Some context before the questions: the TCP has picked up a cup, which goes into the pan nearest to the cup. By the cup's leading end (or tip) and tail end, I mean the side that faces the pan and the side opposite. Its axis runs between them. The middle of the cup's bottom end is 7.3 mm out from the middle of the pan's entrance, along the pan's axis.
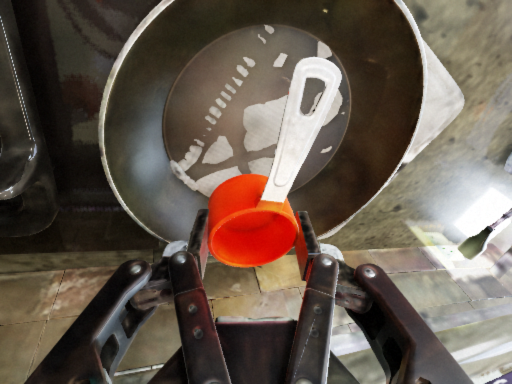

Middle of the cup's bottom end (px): (247, 203)
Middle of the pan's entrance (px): (278, 162)
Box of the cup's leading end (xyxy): [208, 172, 284, 228]
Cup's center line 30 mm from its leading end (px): (253, 238)
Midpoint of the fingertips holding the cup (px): (252, 218)
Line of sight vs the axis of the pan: 40°
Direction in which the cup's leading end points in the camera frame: [-0.16, -0.66, 0.74]
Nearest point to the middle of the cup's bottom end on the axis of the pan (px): (281, 169)
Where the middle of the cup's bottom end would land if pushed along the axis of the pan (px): (244, 195)

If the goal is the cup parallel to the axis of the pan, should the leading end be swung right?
No

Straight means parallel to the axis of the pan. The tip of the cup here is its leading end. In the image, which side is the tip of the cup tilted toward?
Right

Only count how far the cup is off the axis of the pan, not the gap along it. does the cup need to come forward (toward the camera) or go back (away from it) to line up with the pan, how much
forward, 15.4 mm

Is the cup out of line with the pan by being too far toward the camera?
No

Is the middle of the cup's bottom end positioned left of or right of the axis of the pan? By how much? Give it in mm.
Left, 29.1 mm

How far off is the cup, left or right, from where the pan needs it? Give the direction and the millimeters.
29.1 mm left
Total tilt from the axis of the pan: 5°
